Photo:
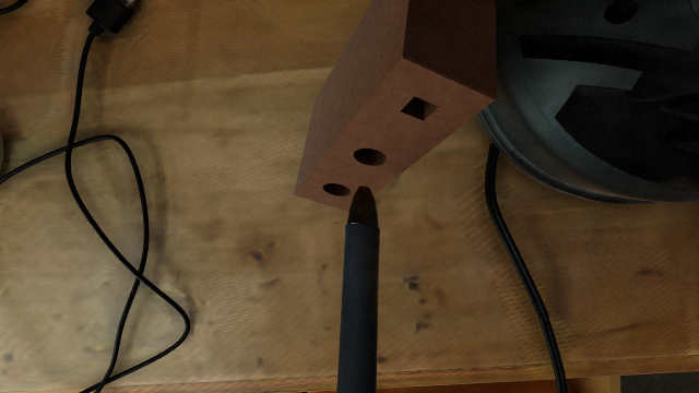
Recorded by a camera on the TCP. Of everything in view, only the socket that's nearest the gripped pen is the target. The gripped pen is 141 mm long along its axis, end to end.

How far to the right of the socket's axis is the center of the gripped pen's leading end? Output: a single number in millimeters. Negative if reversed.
-1

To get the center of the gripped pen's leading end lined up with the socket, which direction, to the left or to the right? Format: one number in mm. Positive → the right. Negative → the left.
1

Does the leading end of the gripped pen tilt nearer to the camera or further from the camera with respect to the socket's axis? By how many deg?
Nearer, 7 deg

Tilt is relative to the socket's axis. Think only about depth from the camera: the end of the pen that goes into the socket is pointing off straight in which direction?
Toward the camera

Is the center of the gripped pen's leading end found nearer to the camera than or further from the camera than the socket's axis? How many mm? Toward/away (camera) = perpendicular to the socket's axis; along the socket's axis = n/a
Nearer, 2 mm

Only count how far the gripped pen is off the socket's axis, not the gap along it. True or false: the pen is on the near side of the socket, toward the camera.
True

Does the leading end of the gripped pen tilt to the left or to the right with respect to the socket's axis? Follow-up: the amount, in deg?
Left, 6 deg

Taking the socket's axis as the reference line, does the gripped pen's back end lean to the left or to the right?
Right

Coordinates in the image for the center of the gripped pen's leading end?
(364, 186)

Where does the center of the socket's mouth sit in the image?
(370, 157)

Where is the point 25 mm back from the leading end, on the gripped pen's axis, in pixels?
(360, 270)

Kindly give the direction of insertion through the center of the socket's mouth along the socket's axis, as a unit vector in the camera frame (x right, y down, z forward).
[0.14, -0.89, 0.43]

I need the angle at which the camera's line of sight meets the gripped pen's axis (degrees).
70 deg

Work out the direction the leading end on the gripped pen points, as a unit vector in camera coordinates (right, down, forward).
[0.05, -0.95, 0.31]

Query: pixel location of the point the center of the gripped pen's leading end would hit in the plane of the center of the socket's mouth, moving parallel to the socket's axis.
(368, 153)

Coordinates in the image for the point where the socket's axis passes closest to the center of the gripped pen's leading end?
(365, 190)
